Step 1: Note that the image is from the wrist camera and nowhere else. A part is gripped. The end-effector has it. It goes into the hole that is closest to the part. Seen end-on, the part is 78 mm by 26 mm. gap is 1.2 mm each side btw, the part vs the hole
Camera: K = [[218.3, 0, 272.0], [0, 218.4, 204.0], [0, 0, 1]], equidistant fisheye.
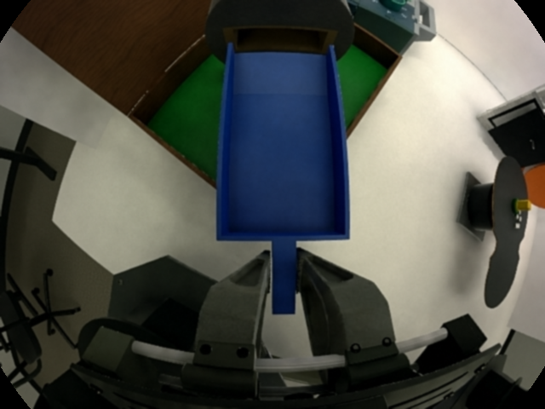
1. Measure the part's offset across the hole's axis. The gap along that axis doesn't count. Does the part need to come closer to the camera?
No.
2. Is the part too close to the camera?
Yes.
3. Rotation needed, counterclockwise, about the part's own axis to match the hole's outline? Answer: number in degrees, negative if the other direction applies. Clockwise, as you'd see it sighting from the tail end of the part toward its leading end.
-0.9
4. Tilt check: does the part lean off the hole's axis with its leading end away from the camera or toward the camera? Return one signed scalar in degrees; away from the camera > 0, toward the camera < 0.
0.6
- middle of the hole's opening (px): (280, 39)
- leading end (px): (280, 52)
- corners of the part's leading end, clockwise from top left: (228, 42), (333, 45), (325, 64), (233, 63)
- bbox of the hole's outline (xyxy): [232, 29, 328, 51]
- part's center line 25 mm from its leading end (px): (281, 76)
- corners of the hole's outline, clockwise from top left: (232, 29), (328, 31), (321, 51), (236, 50)
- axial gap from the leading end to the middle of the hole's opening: 28.1 mm
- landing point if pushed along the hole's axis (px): (279, 29)
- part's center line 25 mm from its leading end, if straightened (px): (281, 76)
